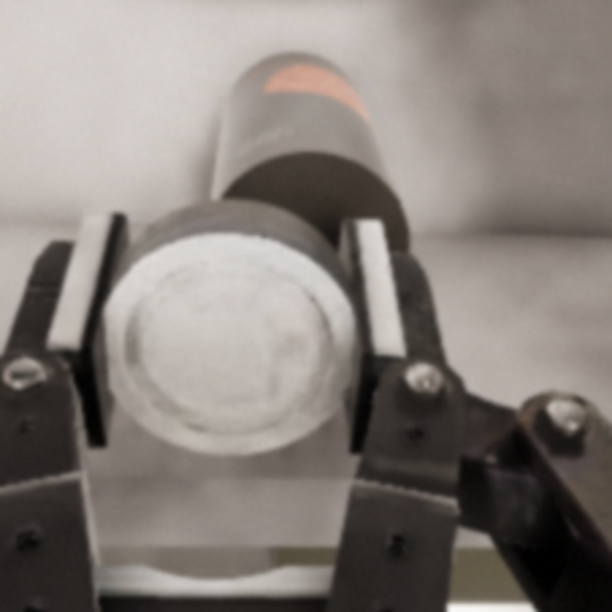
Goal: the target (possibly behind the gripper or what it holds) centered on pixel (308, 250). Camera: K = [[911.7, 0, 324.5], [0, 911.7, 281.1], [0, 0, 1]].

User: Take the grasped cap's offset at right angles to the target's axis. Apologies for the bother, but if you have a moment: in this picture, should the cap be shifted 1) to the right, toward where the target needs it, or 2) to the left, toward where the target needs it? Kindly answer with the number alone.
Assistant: 1
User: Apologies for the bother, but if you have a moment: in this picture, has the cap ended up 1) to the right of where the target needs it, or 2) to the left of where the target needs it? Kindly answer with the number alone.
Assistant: 2
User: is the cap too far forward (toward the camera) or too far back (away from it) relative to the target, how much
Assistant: too far forward, 1.7 mm
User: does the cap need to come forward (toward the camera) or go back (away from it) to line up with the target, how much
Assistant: back, 1.7 mm
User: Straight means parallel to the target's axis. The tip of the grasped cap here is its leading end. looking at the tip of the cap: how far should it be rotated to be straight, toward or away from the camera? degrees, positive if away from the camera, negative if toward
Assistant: +2.8°
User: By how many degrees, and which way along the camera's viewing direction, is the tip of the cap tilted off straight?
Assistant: 2.8° toward the camera
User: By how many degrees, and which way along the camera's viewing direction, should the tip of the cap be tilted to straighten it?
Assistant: 2.8° away from the camera
